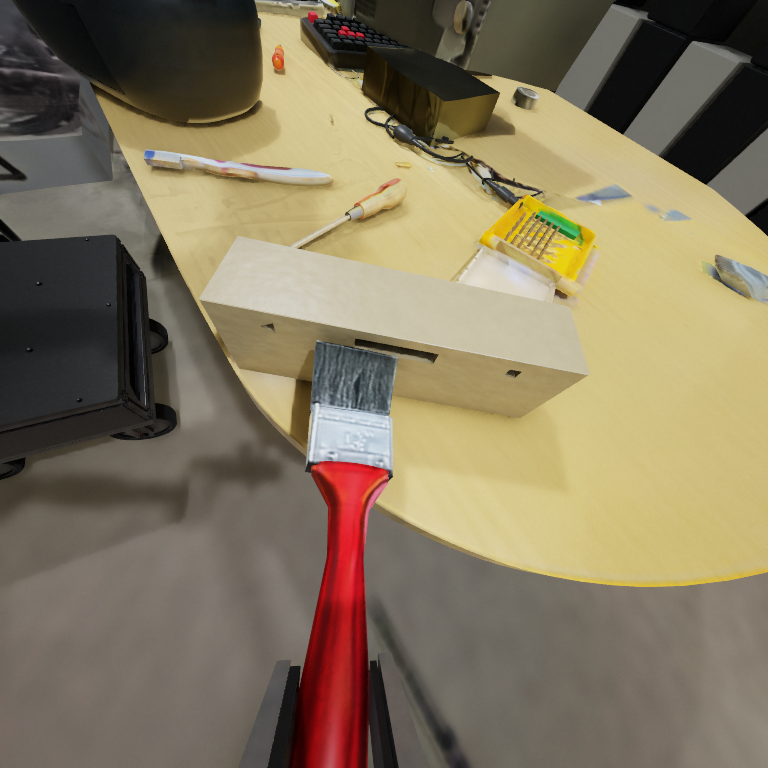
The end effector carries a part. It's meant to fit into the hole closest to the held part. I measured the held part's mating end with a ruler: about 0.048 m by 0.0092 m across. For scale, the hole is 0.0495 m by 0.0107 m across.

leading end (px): [357, 353]
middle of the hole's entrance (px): [395, 351]
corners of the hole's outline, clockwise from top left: [354, 338], [438, 354], [433, 364], [353, 349]
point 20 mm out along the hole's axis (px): [392, 380]
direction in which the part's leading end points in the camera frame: [-0.02, -0.80, 0.60]
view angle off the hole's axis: 54°
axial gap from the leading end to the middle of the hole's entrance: 4.4 mm
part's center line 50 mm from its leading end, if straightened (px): [340, 435]
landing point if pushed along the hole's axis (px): [358, 347]

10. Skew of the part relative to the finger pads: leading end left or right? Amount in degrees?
right, 1°

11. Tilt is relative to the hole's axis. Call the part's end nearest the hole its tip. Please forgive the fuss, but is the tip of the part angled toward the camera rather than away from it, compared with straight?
No

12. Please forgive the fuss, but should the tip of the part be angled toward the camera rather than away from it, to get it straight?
Yes

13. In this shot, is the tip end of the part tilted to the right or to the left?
It's tilted to the left.

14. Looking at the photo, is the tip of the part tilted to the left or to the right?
To the left.

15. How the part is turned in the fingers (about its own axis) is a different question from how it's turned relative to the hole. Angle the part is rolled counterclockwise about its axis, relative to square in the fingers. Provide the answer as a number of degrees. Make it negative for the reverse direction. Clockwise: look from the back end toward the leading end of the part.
-9

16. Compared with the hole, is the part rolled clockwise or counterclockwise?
clockwise
